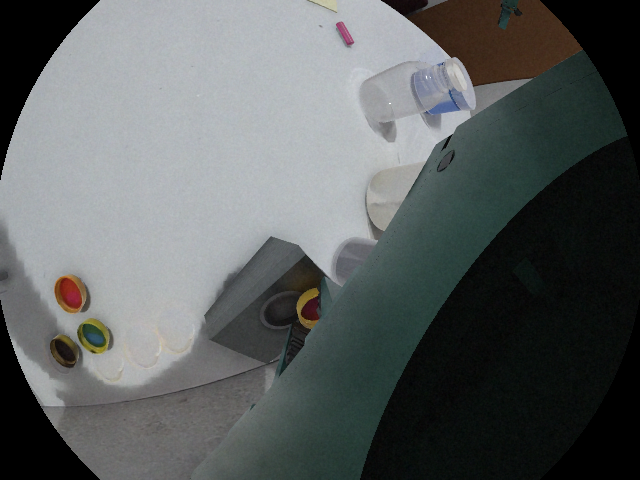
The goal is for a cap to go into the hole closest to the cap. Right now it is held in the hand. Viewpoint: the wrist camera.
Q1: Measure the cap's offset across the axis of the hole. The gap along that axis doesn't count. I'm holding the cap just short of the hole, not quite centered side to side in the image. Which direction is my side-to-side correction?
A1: Leftward.

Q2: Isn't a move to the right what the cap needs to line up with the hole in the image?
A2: No

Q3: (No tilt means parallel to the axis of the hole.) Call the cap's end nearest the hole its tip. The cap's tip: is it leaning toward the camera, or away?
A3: away
